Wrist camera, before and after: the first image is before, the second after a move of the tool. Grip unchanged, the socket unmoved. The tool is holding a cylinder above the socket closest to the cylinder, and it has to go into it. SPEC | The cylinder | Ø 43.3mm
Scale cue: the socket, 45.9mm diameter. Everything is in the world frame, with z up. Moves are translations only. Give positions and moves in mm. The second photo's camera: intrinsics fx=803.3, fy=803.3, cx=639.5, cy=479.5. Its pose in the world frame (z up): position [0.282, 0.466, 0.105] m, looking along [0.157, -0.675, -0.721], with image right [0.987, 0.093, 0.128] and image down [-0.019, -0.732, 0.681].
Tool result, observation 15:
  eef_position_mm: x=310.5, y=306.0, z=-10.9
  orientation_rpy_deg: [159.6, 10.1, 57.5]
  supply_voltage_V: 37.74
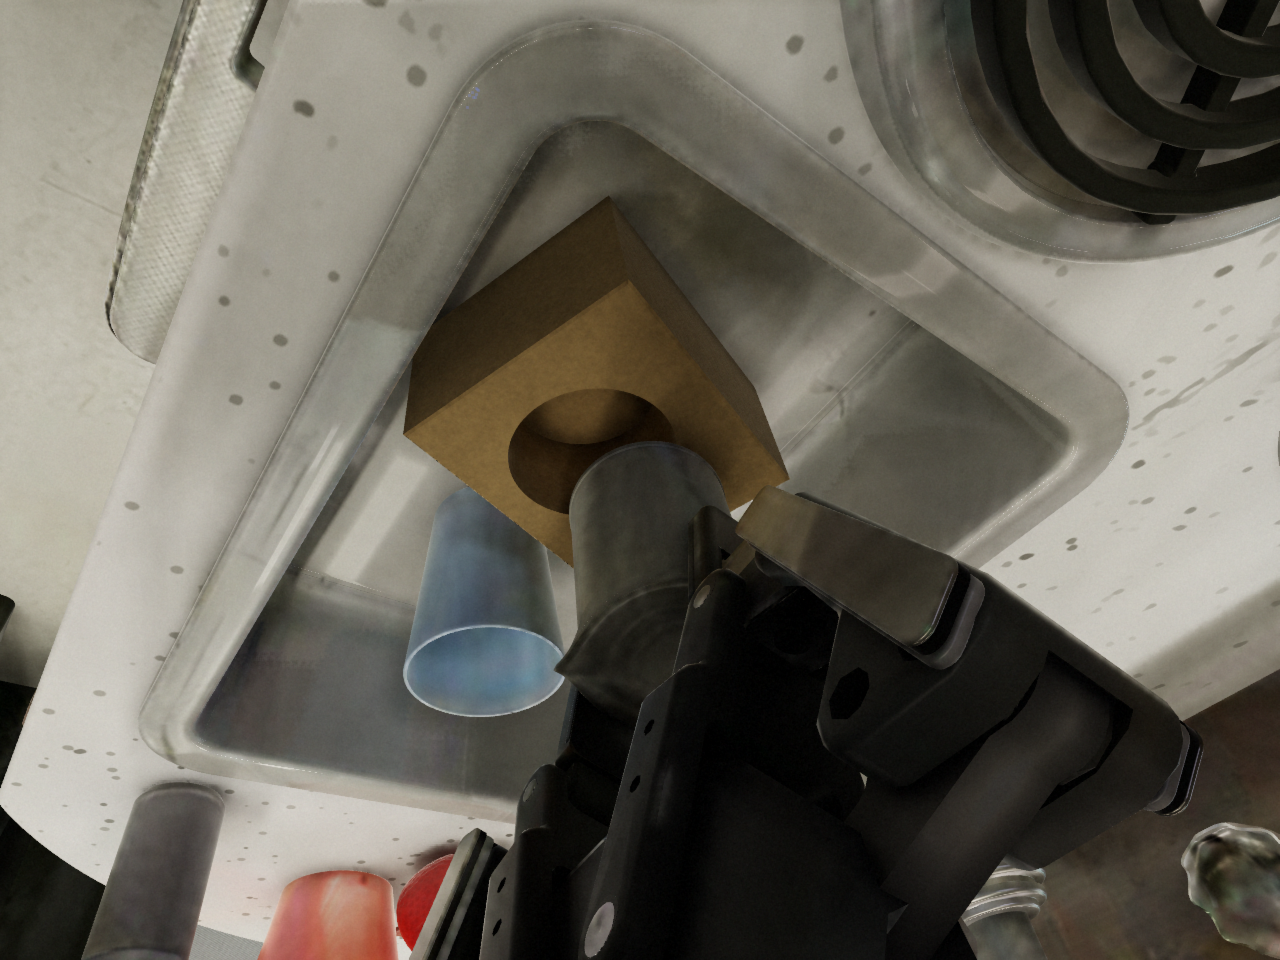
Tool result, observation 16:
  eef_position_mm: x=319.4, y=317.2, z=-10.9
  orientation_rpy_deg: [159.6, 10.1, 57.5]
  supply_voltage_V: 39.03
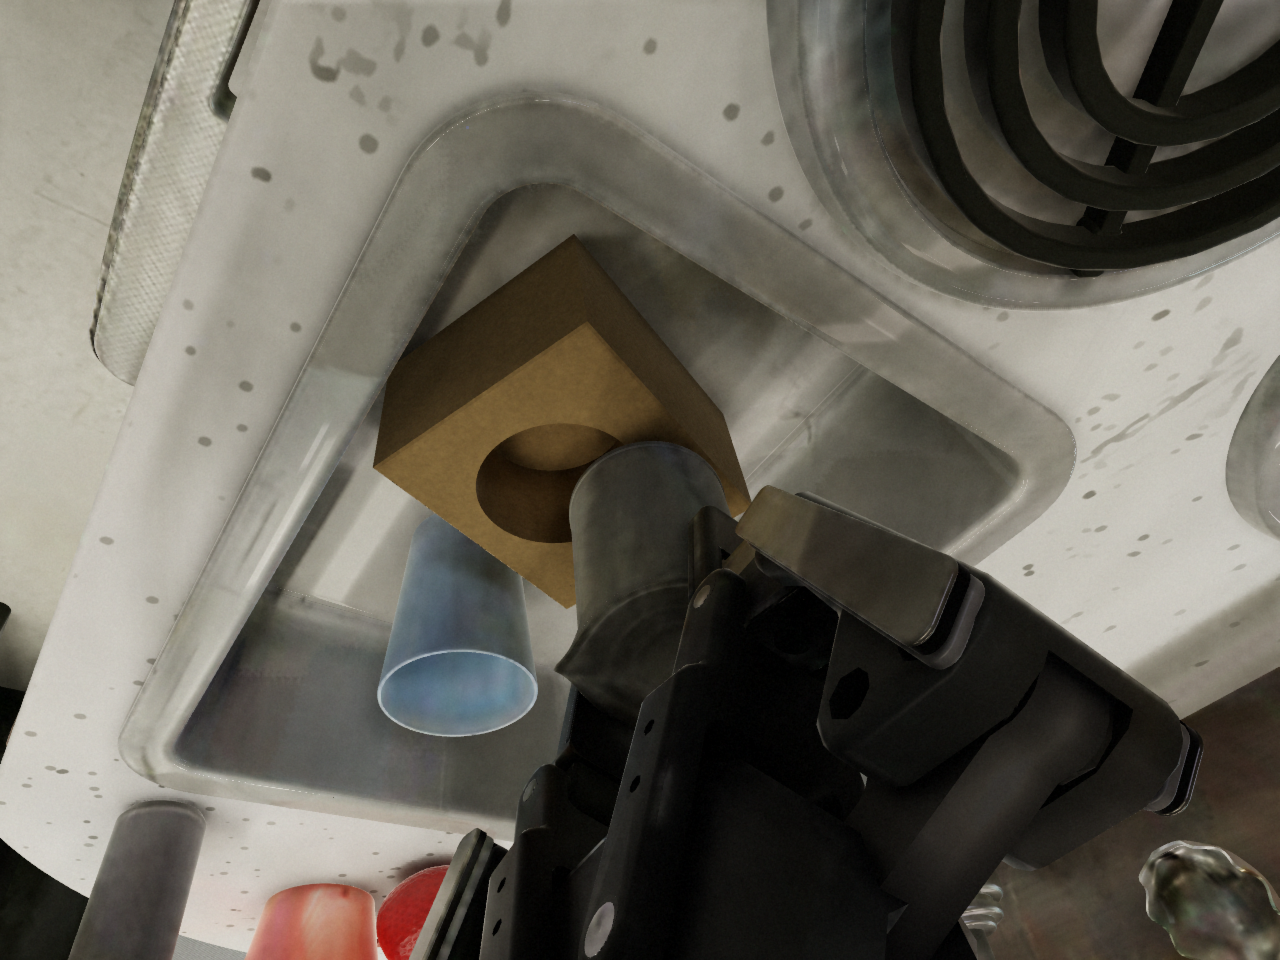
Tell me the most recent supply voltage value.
39.03 V
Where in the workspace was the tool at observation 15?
x=310.5, y=306.0, z=-10.9
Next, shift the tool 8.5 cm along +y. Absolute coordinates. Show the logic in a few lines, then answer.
Now at x=319.4, y=317.2, z=-10.9
Move by x=0.0, y=85.0, z=0.0
x: 319.4 + 0.0 = 319.4
y: 317.2 + 85.0 = 402.2
z: -10.9 + 0.0 = -10.9
=> x=319.4, y=402.2, z=-10.9
